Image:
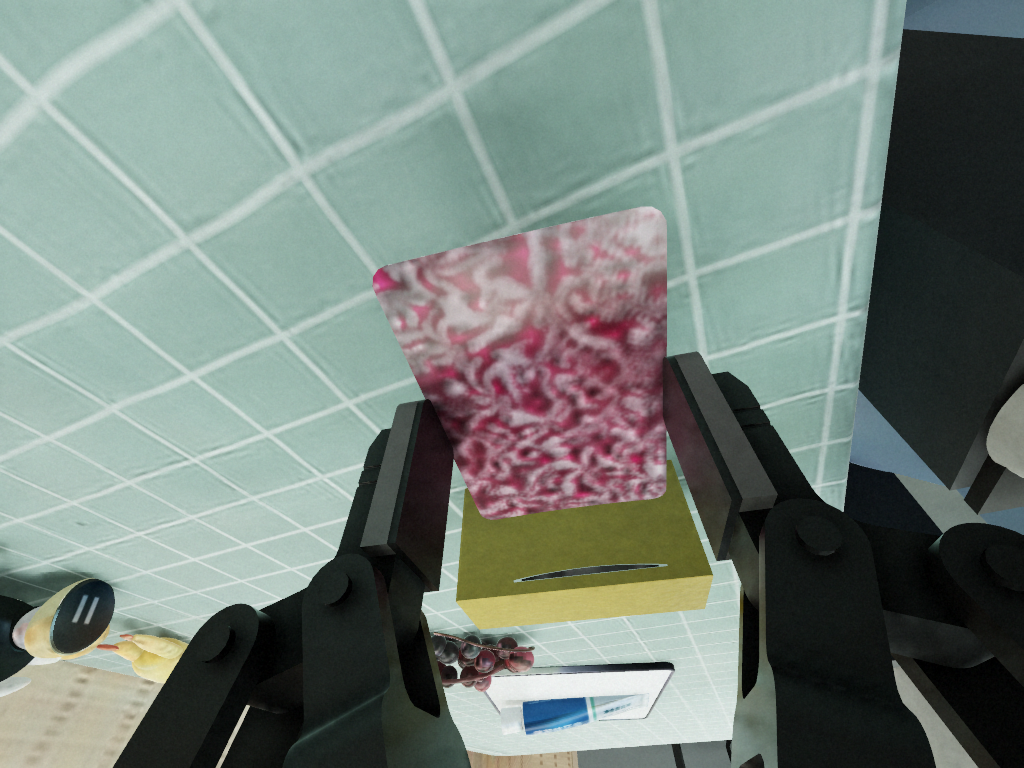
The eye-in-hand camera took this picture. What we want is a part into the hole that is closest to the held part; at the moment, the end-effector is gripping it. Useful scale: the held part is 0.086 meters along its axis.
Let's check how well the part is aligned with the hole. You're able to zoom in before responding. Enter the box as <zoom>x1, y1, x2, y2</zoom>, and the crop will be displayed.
<zoom>310, 110, 840, 640</zoom>
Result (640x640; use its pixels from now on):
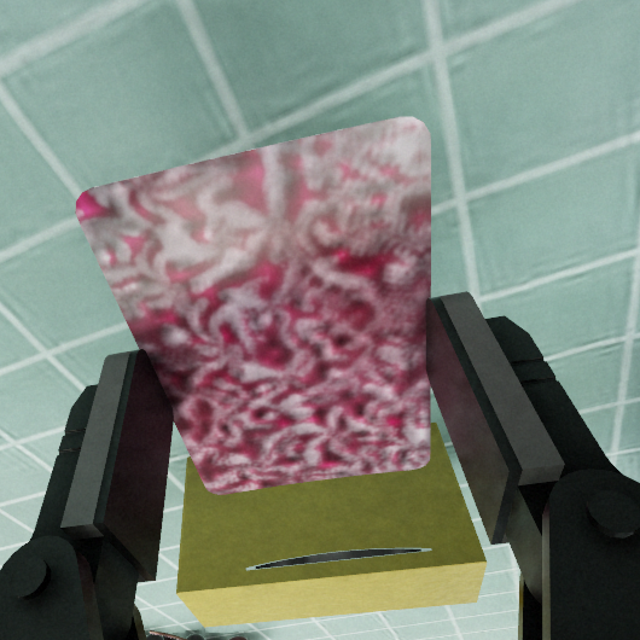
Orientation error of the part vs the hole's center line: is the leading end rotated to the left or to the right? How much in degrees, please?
right, 0.1 deg
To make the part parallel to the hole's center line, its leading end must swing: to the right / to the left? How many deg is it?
left, 0.1 deg
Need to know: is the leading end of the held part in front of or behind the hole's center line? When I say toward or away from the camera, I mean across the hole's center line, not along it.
in front
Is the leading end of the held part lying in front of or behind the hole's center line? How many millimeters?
in front, 7.6 mm
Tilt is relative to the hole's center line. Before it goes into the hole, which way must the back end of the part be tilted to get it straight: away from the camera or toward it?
The back end must be tilted 4.2° toward the camera.
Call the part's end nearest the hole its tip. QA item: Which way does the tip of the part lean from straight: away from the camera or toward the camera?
The tip leans 4.2° toward the camera.
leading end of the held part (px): (316, 481)
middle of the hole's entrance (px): (336, 556)
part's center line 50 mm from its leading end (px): (281, 334)
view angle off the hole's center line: 22.6 deg
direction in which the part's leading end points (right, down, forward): [0.22, 0.76, 0.61]
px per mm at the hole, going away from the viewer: 2.9
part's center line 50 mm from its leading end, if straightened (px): (284, 346)
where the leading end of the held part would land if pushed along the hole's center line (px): (339, 578)
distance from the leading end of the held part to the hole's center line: 7.6 mm
